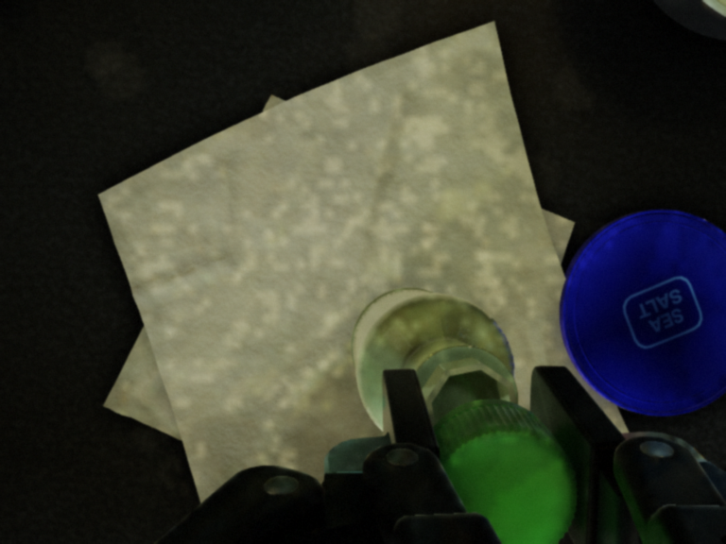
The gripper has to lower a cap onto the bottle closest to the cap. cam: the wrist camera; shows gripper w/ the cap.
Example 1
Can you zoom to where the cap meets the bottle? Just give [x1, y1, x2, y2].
[390, 270, 640, 520]
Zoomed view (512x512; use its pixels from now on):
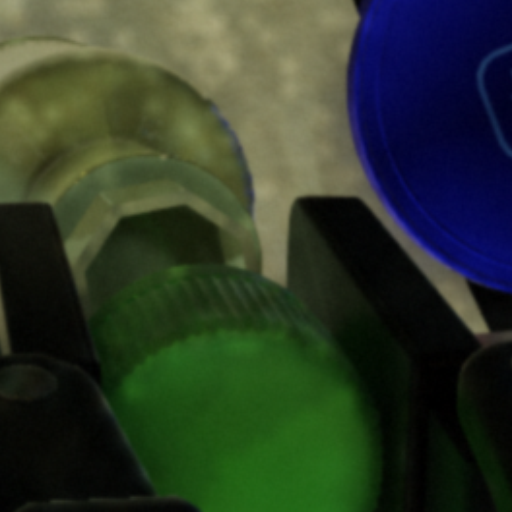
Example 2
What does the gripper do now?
Tilt the cap's tail end 9° toward the top of the picture, pivoting on its leading end. Move the cap 1.4 mm right and 6.1 mm toward the top of the picture. Then slide it straight on.
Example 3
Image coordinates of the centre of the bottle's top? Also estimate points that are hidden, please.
(168, 289)
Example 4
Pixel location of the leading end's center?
(199, 399)
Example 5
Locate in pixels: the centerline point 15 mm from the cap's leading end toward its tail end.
(234, 468)
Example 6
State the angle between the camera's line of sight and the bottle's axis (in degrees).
14°
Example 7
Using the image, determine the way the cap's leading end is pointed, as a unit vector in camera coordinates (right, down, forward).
[-0.04, -0.15, 0.99]
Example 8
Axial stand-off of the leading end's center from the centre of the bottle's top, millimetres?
Hard to tell when looking along the axis: probably 7 to 26 mm. A side view would help.
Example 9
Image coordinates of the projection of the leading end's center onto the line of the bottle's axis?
(215, 333)
